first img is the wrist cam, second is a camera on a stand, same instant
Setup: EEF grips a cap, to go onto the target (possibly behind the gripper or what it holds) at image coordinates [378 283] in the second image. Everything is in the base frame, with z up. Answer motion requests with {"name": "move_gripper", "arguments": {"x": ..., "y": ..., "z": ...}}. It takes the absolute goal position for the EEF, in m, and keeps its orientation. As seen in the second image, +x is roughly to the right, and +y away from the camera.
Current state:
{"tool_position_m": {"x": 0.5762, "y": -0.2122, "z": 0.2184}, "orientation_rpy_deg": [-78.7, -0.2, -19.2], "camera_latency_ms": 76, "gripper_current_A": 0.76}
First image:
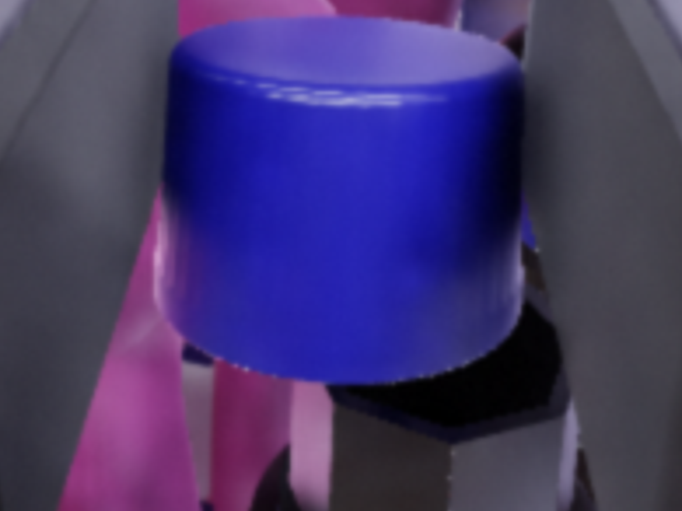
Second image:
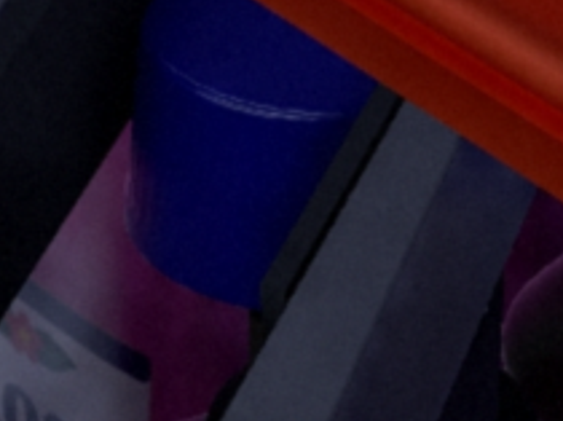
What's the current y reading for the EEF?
-0.2122 m

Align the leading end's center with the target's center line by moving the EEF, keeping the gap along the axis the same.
{"name": "move_gripper", "arguments": {"x": 0.5842, "y": -0.2149, "z": 0.2184}}

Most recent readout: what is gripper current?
0.76 A
